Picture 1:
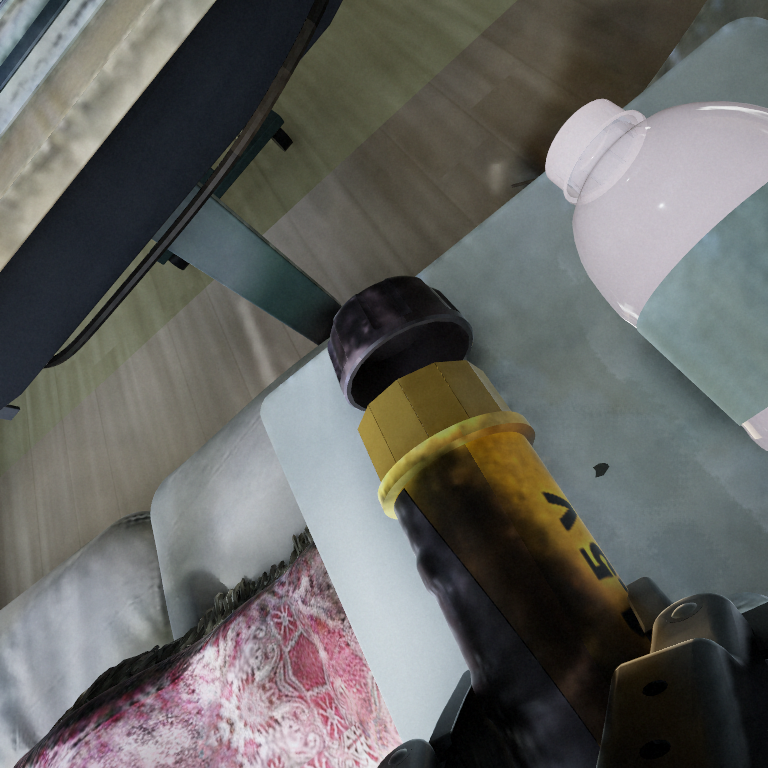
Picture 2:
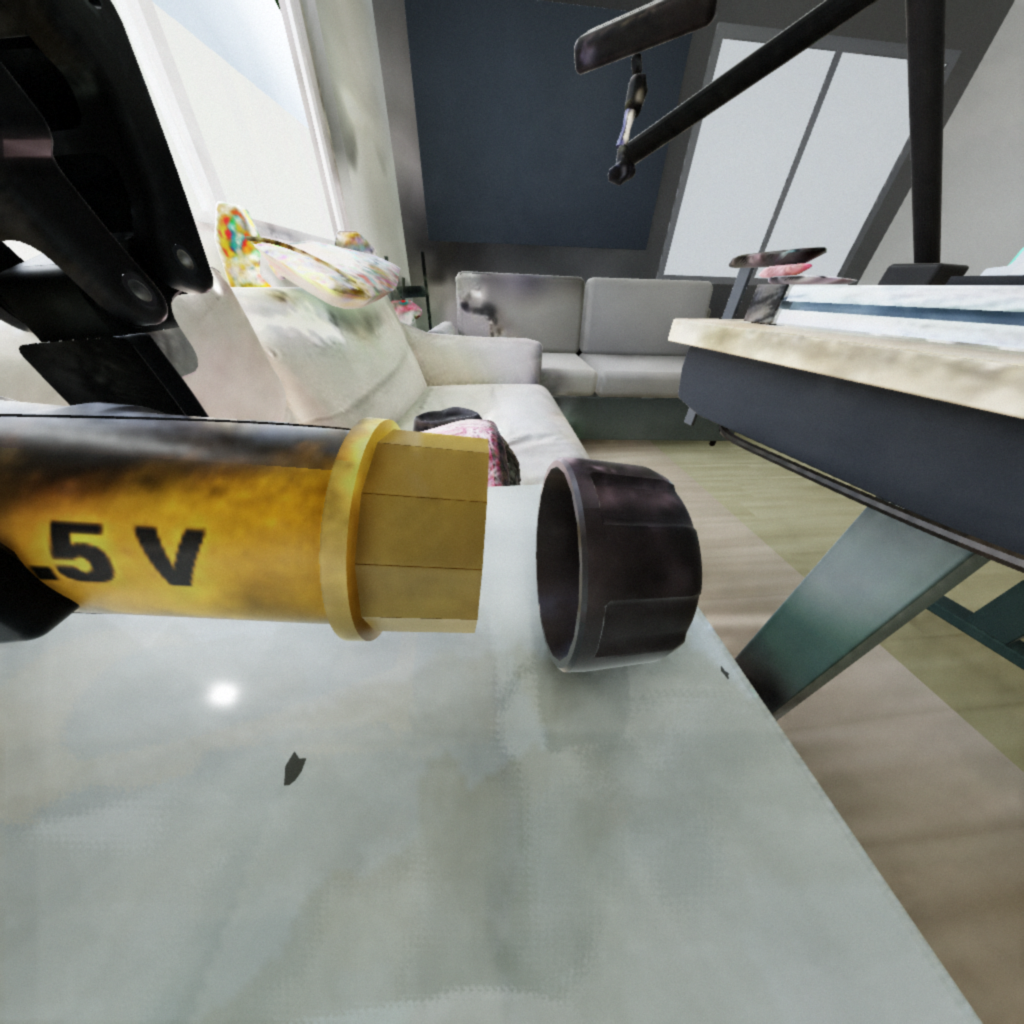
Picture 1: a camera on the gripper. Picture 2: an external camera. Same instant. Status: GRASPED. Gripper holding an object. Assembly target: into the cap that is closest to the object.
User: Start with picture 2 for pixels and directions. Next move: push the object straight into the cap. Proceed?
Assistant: Not yet. Tilt the object's tail end 3° down in the image and 3° farther from the camera, pivoting on its leading end. Shift the object 0.64 cm down in the image and 0.22 cm farther from the camera. Then guide it straight in.
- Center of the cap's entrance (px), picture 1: [411, 369]
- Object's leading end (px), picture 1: [422, 409]
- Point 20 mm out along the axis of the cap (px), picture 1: [438, 413]
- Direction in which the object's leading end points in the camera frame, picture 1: [-0.39, -0.73, 0.56]
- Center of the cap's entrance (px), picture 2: [551, 559]
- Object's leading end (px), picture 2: [480, 533]
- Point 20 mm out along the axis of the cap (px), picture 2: [473, 559]
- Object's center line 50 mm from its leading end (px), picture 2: [260, 520]
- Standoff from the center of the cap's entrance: 1.83 cm
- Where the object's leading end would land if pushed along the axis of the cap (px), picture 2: [553, 534]
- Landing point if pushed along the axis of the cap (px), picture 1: [398, 368]
